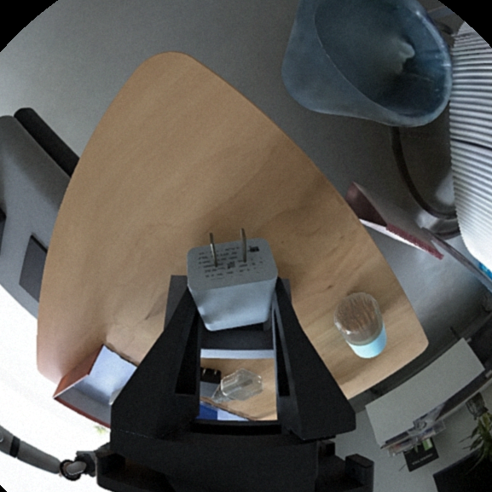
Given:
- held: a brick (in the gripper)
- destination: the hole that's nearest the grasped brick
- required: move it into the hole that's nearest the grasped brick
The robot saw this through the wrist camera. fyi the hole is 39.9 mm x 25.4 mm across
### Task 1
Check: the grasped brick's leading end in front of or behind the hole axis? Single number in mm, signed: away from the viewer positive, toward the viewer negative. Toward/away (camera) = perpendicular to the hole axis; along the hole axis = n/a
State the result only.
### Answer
-0.7
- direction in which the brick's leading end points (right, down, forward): [0.00, 0.58, 0.81]
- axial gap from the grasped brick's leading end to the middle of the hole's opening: 5.5 mm
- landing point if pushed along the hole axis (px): [234, 311]

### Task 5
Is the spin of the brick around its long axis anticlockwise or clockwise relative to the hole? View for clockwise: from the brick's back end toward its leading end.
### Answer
anticlockwise

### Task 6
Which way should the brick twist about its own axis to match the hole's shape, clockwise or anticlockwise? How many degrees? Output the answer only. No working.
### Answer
10° clockwise
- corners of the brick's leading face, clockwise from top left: [202, 296], [261, 287], [270, 321], [206, 332]
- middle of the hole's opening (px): [240, 311]
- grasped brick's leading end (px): [235, 308]
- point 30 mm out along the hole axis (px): [243, 292]

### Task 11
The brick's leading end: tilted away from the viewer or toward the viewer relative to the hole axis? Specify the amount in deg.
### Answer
5° toward

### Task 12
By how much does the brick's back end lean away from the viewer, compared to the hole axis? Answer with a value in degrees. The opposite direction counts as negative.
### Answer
5
